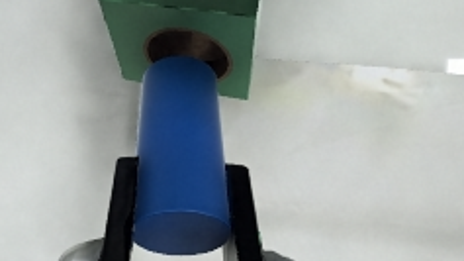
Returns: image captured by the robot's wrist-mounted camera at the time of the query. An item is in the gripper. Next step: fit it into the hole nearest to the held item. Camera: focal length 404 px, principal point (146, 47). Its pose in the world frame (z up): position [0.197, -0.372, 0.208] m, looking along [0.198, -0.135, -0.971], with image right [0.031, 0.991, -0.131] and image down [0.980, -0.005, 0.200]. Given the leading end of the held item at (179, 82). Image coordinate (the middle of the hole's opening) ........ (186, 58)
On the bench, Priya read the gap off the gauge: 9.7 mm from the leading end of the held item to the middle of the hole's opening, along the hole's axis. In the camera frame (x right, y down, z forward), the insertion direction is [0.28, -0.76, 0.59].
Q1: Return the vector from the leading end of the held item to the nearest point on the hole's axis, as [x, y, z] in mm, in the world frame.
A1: [-2.6, 1.0, 2.4]
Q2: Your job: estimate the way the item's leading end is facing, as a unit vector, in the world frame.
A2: [-0.50, -0.05, -0.87]
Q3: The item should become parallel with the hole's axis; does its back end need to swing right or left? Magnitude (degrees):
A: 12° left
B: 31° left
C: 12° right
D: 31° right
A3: A
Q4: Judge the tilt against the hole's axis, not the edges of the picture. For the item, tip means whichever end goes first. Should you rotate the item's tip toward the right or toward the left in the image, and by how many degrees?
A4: Toward the right, 12°
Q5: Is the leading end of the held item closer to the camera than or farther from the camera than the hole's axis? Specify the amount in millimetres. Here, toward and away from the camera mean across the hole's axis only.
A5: Farther, 4 mm
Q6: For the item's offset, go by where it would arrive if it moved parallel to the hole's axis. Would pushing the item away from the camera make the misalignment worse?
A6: Yes
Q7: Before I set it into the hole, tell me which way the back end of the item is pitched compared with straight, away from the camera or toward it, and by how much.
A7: Toward the camera by 12°
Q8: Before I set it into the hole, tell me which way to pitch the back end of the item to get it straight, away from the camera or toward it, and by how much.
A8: Away from the camera by 12°
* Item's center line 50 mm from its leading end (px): (180, 201)
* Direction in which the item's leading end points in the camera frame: [0.05, -0.66, 0.75]
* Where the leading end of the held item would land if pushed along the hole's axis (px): (184, 63)
